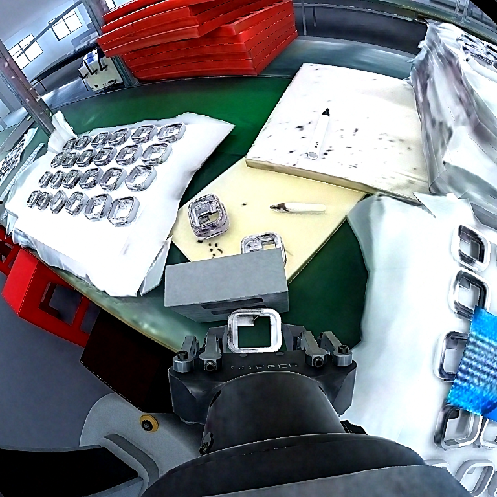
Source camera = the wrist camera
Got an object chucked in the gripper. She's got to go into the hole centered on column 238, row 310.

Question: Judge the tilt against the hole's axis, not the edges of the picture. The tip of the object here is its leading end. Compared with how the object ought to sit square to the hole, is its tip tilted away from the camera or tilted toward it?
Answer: Toward it

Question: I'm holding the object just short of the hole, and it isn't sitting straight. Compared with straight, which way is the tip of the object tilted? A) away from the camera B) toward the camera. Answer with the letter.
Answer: B

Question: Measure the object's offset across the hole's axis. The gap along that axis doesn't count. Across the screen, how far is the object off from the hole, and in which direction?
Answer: 15 mm to the right

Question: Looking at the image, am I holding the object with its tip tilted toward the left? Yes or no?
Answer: No

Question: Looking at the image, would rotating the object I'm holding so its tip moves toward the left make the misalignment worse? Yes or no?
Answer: No
